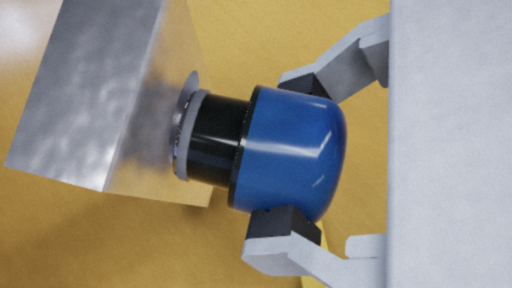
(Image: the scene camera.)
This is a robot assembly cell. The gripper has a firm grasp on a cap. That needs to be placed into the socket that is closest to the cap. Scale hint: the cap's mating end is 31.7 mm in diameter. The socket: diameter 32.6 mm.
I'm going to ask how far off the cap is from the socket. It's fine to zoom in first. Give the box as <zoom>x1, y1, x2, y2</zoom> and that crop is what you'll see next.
<zoom>90, 0, 350, 260</zoom>
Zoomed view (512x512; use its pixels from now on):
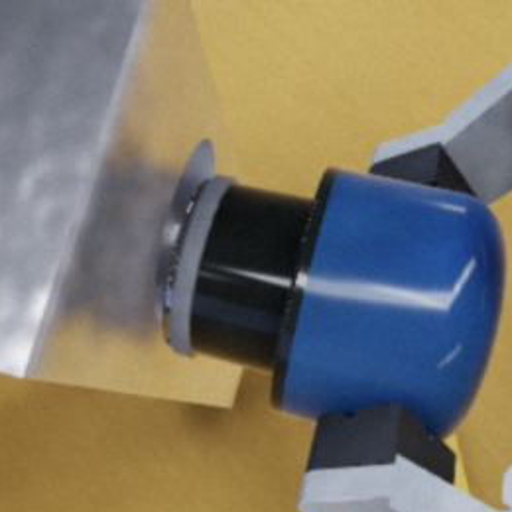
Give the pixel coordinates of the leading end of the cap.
(189, 262)
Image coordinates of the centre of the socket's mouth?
(186, 230)
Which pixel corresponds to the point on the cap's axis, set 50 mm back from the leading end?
(474, 329)
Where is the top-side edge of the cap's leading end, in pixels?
(209, 178)
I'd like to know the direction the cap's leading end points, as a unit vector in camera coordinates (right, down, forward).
[-0.97, -0.23, 0.04]
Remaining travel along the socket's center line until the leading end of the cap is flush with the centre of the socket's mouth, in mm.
2 mm
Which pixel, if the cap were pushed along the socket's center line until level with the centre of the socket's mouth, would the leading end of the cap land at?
(177, 258)
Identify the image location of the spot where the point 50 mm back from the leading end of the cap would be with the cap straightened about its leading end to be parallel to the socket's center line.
(473, 334)
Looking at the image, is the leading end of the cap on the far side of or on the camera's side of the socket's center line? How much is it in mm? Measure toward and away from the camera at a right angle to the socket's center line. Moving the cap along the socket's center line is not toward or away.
camera's side, 2 mm
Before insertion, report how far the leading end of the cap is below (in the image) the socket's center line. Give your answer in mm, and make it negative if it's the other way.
5
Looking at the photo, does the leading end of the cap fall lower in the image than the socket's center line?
yes
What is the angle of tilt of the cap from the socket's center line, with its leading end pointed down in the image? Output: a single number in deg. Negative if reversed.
1
